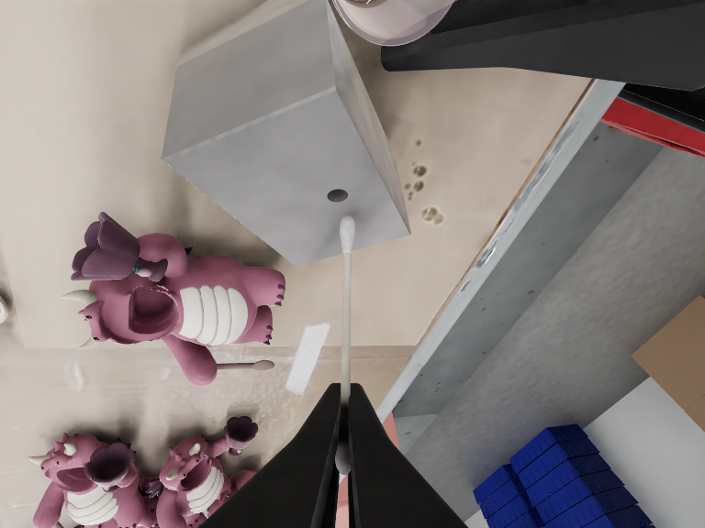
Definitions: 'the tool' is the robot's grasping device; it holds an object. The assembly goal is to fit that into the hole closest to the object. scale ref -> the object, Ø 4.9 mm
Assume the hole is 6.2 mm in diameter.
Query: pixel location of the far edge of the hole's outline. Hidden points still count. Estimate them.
[338, 202]

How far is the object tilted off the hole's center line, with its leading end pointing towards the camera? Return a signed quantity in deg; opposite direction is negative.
2.6

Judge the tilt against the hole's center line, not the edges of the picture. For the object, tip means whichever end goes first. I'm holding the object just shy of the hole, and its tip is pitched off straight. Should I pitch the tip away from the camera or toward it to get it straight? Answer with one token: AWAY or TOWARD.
AWAY

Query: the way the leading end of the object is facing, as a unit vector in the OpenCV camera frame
[0.00, -0.91, 0.42]

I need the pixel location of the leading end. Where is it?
[347, 214]

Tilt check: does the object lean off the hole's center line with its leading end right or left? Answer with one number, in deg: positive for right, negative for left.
6.1

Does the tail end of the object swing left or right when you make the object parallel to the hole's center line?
Right

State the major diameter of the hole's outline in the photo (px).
21

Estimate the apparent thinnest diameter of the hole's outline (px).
13

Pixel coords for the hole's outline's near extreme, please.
[336, 189]

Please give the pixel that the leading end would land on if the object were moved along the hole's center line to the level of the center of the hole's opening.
[347, 214]

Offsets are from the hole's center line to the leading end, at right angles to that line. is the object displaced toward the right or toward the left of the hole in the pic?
toward the right

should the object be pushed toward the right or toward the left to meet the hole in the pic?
toward the left

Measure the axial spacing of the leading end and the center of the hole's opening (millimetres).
0.2

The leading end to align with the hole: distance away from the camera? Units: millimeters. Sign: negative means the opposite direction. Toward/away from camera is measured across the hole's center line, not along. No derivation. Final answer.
-10.0

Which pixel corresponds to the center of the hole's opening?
[337, 195]

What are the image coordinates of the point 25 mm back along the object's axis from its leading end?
[346, 287]
